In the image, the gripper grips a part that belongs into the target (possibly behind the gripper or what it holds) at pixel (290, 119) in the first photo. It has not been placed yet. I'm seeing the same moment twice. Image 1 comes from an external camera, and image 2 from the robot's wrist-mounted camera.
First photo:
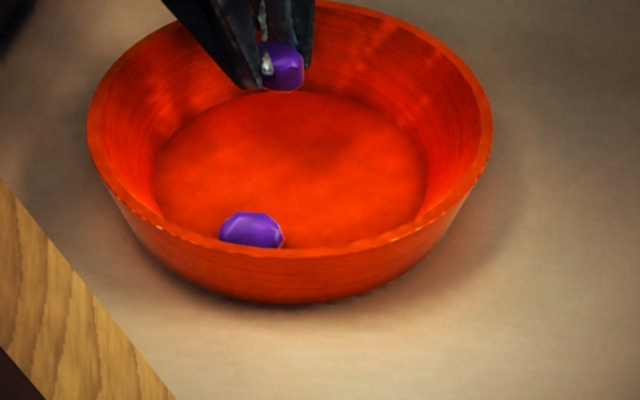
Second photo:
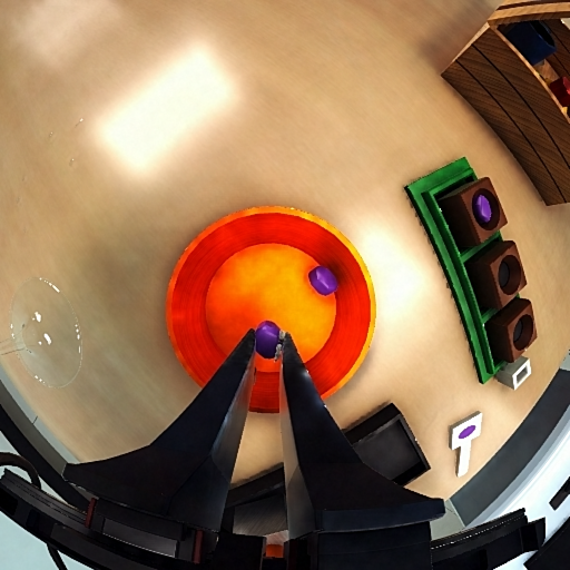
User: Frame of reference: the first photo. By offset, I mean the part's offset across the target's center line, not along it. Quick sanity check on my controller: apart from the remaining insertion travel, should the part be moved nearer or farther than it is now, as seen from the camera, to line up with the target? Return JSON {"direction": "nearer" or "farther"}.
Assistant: {"direction": "nearer"}

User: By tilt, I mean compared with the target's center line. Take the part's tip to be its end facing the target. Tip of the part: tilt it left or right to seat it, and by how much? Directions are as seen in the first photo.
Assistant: Left by 1.9°

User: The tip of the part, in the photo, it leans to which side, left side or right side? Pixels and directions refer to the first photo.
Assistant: right

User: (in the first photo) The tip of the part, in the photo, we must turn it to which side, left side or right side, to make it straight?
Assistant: left

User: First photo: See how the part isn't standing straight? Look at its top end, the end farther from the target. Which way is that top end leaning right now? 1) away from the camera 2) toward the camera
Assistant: 1

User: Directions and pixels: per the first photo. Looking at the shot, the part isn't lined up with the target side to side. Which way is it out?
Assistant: Left

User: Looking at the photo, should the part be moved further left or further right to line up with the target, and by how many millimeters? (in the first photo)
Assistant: Further right, 3.3 mm

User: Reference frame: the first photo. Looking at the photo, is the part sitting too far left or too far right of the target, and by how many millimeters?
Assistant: Too far left, 3.3 mm
